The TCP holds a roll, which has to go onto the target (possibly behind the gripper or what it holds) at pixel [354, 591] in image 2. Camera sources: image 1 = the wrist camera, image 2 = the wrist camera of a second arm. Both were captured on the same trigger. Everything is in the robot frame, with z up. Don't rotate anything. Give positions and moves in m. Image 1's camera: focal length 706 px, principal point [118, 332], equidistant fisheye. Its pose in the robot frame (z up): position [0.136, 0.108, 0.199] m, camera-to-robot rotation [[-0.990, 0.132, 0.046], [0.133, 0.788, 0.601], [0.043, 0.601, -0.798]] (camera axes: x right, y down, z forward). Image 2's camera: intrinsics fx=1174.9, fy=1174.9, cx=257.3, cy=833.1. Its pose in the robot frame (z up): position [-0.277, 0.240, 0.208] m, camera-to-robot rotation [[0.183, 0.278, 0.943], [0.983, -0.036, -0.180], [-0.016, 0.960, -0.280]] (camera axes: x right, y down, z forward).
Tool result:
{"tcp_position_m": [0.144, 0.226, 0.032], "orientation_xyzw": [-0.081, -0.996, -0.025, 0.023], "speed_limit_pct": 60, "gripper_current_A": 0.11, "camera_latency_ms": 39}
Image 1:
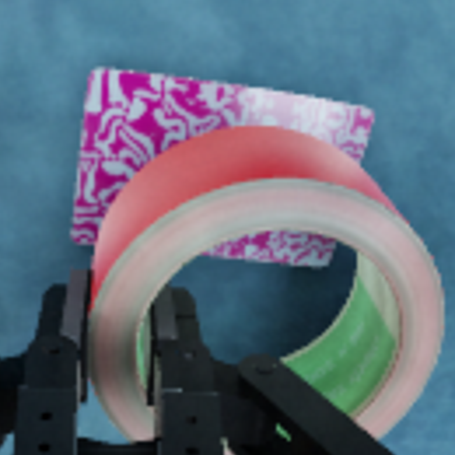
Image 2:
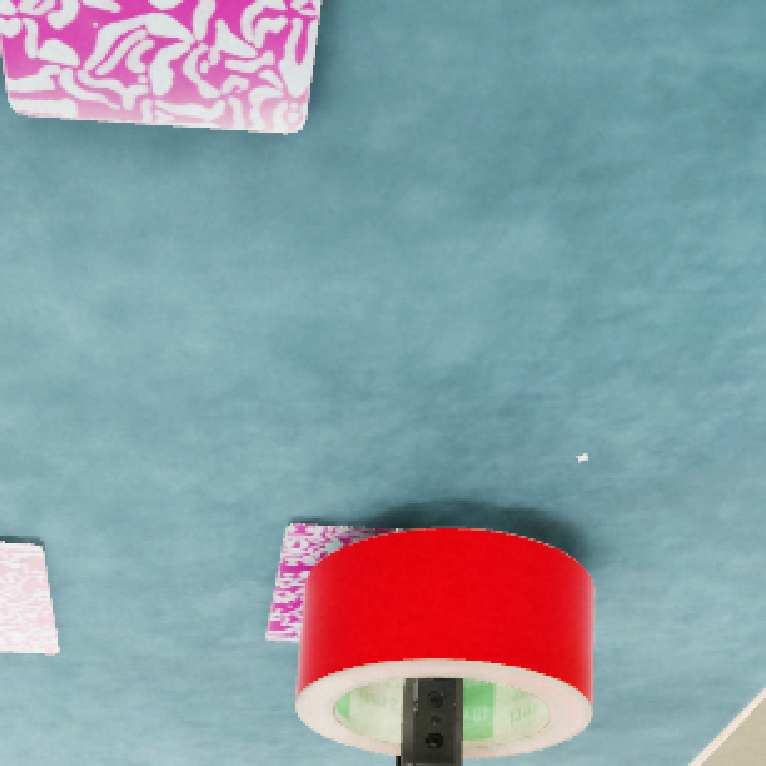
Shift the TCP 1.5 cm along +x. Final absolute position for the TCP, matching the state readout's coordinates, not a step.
[0.159, 0.226, 0.032]
